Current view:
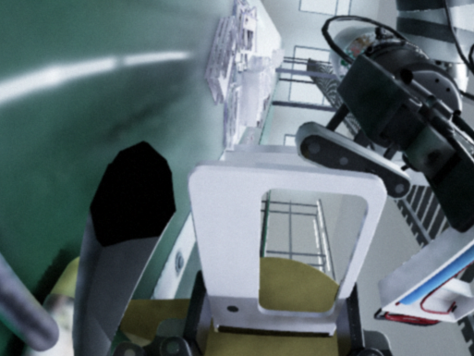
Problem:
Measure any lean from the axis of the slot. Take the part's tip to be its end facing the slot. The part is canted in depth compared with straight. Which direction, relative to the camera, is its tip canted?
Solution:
Toward the camera
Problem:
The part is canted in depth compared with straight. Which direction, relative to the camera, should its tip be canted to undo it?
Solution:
Away from the camera
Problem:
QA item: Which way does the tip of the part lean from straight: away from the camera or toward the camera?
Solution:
The tip leans 6° toward the camera.
